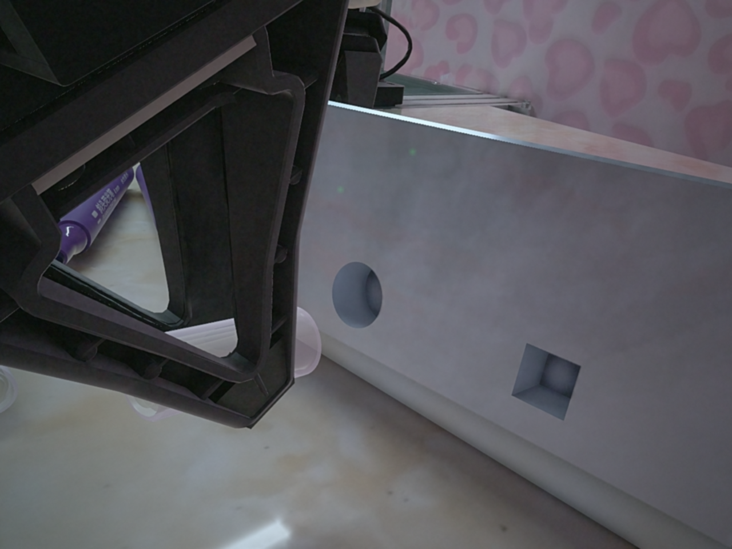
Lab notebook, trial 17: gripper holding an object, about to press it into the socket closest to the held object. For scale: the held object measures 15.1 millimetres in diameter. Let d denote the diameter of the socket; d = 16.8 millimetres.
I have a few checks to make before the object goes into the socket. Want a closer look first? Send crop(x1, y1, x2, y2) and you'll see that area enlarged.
crop(240, 230, 440, 430)
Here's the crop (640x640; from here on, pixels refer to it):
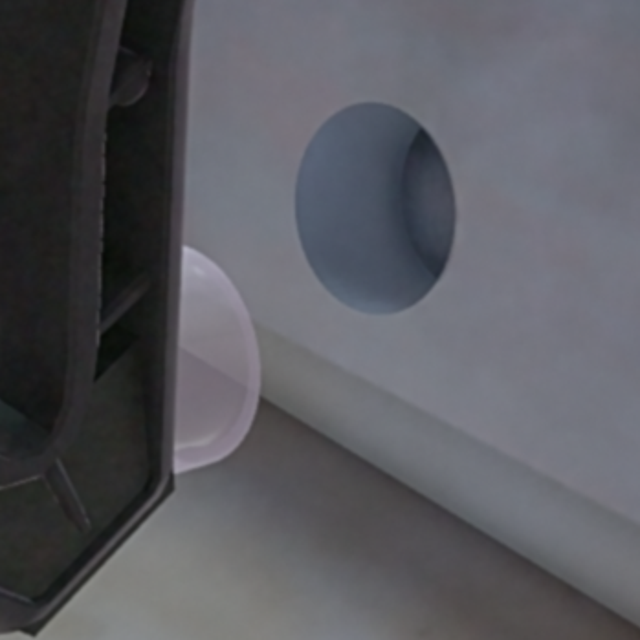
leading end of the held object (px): (182, 353)
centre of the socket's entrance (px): (372, 208)
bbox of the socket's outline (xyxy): [294, 102, 455, 314]
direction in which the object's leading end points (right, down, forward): [0.66, -0.11, 0.74]
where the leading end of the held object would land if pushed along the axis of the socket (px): (423, 313)
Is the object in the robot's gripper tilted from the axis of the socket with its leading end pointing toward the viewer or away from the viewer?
toward
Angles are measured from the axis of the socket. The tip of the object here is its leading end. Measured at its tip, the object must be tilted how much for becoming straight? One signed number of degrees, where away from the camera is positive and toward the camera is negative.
+1.9°
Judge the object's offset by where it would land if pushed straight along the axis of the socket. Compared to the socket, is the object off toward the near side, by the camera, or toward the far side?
Toward the near side, 3.7 mm.
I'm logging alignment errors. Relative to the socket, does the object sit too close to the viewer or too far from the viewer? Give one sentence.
It sits too close to the viewer.
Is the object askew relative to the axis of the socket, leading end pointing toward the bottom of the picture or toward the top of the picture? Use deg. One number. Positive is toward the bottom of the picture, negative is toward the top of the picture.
-3.8
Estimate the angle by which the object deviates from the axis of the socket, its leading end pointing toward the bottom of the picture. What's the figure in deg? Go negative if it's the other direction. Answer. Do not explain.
-3.8
